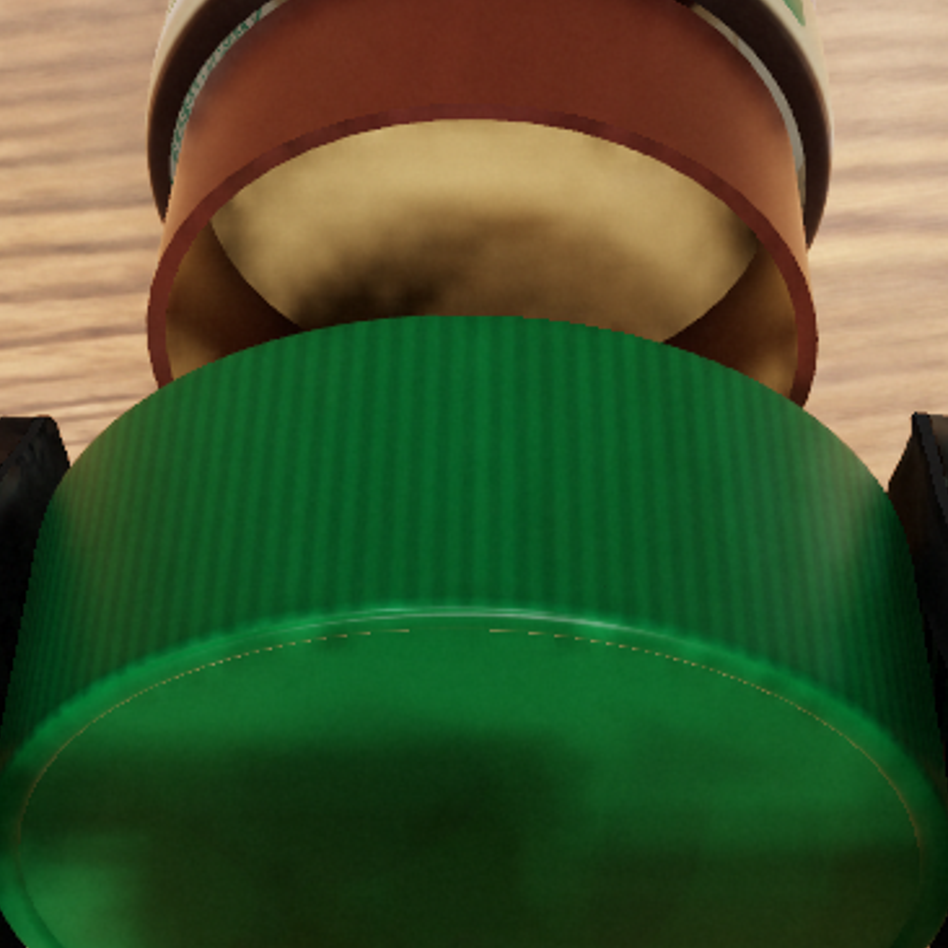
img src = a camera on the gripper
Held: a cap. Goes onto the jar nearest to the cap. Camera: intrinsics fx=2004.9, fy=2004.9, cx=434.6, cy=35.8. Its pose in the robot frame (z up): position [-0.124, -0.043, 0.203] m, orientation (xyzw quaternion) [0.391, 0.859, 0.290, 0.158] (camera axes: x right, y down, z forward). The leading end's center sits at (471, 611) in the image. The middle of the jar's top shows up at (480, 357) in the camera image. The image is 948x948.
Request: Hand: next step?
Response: It's lined up and straight, so guide it straight on.
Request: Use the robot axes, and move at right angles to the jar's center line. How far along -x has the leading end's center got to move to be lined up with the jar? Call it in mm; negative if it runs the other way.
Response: 0.0
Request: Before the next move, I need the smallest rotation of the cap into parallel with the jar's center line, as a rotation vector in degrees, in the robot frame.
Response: [1, 0, 0]
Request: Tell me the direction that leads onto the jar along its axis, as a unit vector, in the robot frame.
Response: [0.00, 0.00, -1.00]
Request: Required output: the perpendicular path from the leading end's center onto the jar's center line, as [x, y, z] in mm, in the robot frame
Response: [0.0, 0.0, 0.0]
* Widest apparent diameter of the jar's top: 669 px
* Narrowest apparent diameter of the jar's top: 453 px
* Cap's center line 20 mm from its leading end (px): (467, 855)
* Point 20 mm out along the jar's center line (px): (473, 543)
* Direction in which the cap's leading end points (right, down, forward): [0.03, -0.63, 0.77]
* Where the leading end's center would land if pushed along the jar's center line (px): (480, 357)
